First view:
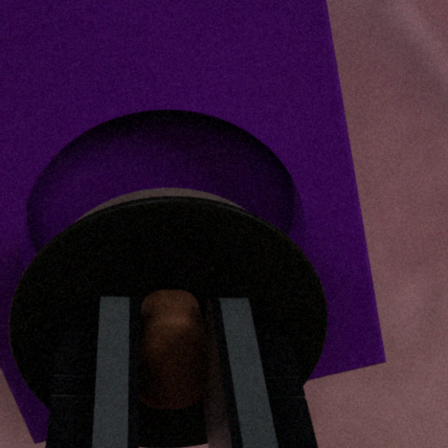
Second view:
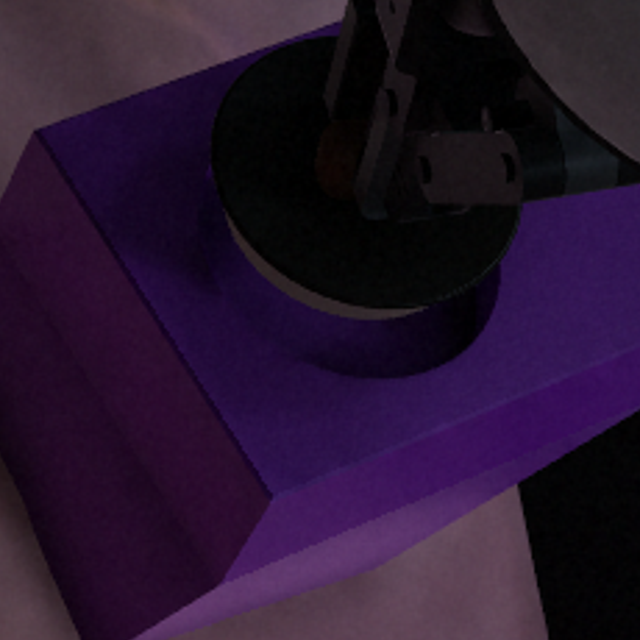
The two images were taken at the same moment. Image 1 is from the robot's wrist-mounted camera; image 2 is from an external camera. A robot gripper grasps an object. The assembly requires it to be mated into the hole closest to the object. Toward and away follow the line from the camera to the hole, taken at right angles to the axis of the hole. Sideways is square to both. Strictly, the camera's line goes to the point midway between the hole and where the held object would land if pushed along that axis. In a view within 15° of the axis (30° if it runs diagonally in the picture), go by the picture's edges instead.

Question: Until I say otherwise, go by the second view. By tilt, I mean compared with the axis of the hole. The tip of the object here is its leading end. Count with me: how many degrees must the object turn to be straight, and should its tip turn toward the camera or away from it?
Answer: 2.1 degrees, toward the camera.

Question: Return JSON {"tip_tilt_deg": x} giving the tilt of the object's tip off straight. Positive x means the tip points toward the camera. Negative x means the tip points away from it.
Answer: {"tip_tilt_deg": -2.1}

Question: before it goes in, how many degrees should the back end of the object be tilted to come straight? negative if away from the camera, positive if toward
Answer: -2.1°

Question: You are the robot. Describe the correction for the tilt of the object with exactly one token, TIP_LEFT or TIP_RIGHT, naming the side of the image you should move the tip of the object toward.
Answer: TIP_LEFT

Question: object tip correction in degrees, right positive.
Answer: -3.0

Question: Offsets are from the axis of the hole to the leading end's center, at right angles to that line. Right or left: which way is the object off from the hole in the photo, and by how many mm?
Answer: Left, 3.3 mm

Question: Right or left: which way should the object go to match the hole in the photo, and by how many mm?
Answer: Right, 3.3 mm

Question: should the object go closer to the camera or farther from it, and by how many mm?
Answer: farther from the camera, 2.8 mm

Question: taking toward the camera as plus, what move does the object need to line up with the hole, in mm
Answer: -2.8 mm

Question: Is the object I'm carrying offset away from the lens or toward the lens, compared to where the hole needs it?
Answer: It's offset toward the lens.
